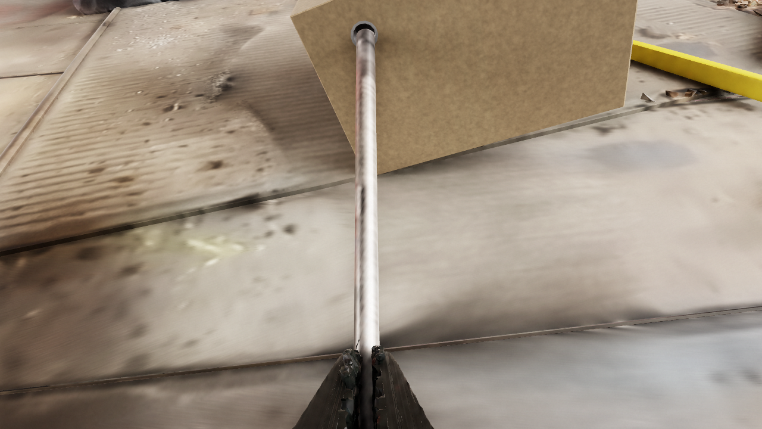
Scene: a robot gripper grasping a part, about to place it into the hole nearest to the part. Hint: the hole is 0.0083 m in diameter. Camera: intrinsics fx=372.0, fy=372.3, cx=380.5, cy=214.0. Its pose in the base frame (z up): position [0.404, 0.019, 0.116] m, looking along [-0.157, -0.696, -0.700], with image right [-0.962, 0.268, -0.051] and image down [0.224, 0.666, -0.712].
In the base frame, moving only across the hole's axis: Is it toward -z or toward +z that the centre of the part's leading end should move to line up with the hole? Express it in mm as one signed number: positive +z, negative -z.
-0.4

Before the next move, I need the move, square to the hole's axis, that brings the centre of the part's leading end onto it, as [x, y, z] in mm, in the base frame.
[0.5, -0.1, -0.4]

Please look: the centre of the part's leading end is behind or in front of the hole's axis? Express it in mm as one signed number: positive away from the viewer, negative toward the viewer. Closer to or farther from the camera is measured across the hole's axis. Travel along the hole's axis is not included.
-0.5

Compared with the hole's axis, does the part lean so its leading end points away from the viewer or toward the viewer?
toward

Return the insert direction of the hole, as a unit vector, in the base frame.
[-0.26, -0.97, 0.00]

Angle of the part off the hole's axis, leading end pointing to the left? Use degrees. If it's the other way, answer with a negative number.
2

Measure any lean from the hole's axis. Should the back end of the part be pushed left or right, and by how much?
Left, 2°

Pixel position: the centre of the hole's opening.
[364, 35]

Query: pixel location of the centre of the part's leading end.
[365, 36]

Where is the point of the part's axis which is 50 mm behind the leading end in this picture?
[365, 157]

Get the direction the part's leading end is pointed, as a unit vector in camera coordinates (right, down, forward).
[-0.02, -0.93, 0.35]

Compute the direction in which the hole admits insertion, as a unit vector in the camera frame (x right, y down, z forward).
[-0.01, -0.70, 0.71]

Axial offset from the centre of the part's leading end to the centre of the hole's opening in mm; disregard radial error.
2.3 mm

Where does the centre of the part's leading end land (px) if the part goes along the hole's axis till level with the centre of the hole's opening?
[365, 34]
